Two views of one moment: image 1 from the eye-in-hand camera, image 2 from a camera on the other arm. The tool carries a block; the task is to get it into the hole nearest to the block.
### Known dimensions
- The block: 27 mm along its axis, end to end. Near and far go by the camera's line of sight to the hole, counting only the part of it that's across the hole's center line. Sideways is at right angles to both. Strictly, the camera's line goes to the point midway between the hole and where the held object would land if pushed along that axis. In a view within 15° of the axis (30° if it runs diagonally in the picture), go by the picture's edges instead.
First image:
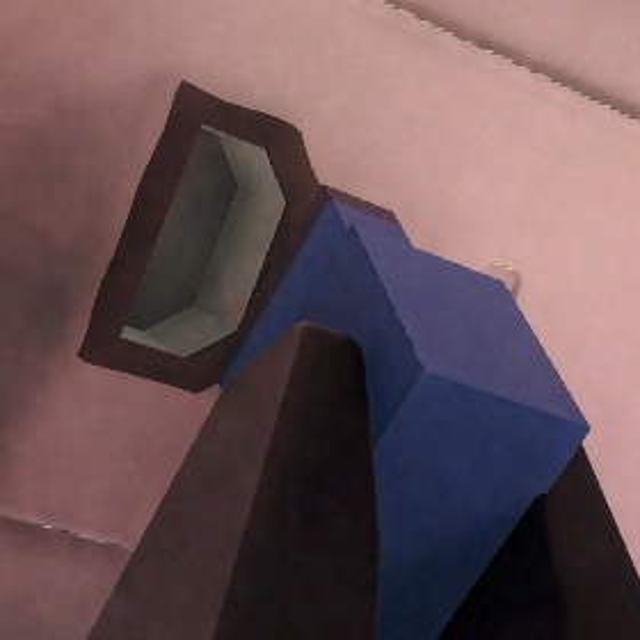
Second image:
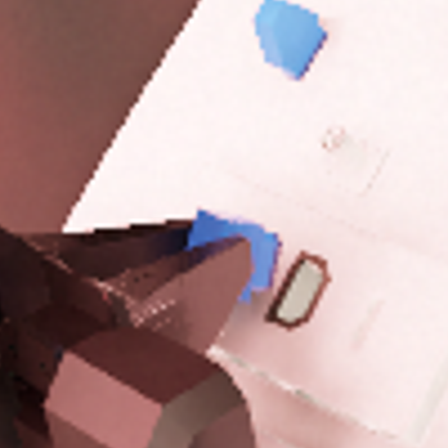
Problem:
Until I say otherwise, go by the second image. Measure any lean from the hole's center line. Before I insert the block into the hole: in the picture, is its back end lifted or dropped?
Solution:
Dropped
